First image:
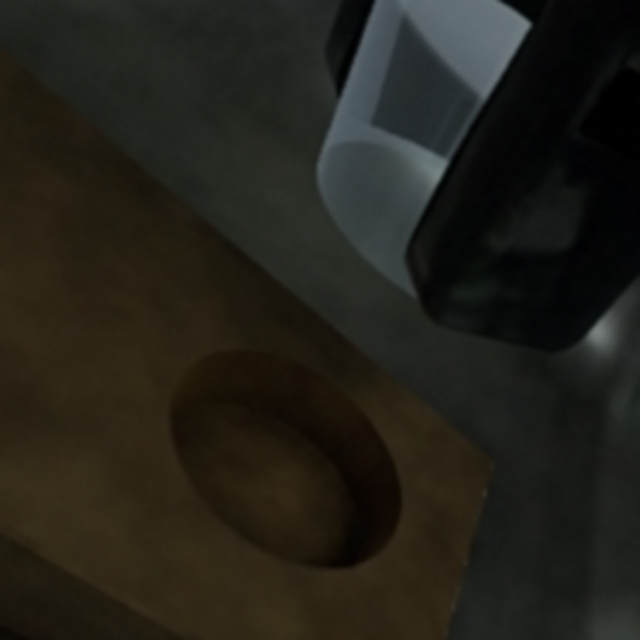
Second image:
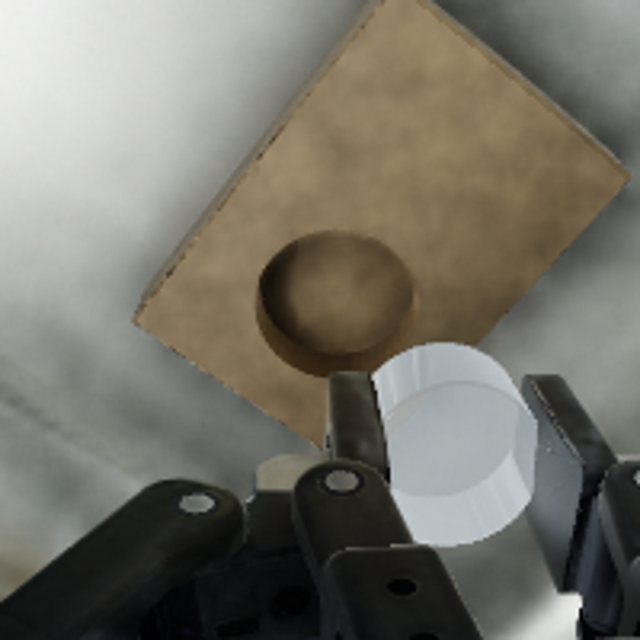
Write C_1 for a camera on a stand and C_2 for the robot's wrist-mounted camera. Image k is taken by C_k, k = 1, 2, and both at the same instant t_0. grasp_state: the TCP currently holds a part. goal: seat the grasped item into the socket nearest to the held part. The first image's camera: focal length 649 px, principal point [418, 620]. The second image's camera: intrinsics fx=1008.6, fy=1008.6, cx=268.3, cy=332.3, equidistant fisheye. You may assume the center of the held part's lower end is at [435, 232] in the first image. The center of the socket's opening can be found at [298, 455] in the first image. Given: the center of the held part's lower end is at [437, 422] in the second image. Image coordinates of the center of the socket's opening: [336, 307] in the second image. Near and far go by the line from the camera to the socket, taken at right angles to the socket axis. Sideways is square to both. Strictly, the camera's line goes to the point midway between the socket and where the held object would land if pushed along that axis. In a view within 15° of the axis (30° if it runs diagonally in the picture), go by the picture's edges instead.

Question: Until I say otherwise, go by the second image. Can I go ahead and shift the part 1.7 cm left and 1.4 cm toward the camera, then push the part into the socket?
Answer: Not yet. Swing the part's rear end 5° left and 7° away from the camera, pivoting on its leading end. Then make that move, and guide it straight in.

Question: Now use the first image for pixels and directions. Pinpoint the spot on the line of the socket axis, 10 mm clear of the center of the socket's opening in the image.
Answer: [339, 404]

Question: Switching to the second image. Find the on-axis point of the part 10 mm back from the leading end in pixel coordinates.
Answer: [447, 447]

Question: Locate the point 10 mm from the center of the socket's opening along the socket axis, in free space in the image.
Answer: [336, 330]

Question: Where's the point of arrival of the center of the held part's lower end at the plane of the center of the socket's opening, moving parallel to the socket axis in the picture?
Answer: [428, 364]

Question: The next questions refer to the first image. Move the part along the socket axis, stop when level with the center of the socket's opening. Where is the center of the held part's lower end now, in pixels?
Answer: [342, 357]
